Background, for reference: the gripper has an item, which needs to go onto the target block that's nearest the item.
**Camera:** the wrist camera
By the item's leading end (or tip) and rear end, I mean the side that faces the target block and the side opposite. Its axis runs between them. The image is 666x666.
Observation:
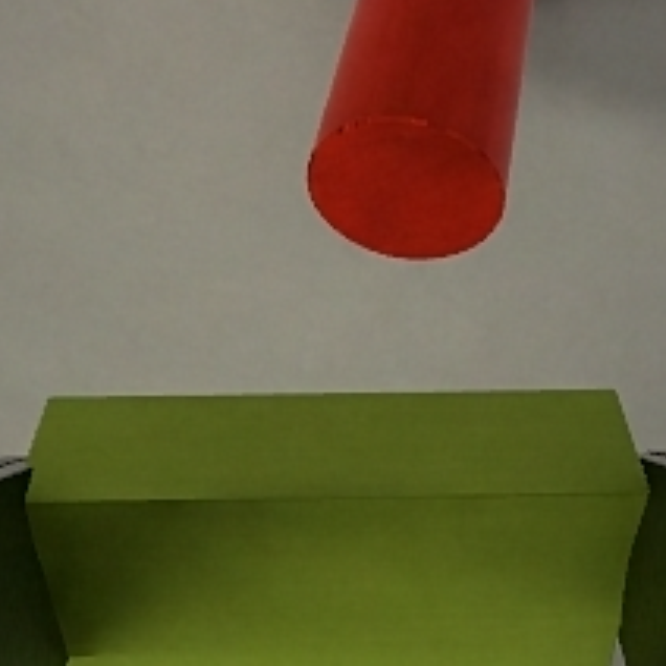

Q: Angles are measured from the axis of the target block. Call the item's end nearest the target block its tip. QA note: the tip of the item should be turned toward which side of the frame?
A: Right
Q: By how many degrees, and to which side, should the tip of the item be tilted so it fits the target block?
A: 9° to the right
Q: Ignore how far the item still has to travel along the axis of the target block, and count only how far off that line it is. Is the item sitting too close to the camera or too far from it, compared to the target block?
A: Too close
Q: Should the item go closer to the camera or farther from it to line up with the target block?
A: Farther
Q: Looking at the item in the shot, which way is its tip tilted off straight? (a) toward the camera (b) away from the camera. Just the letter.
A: b
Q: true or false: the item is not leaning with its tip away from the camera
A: false
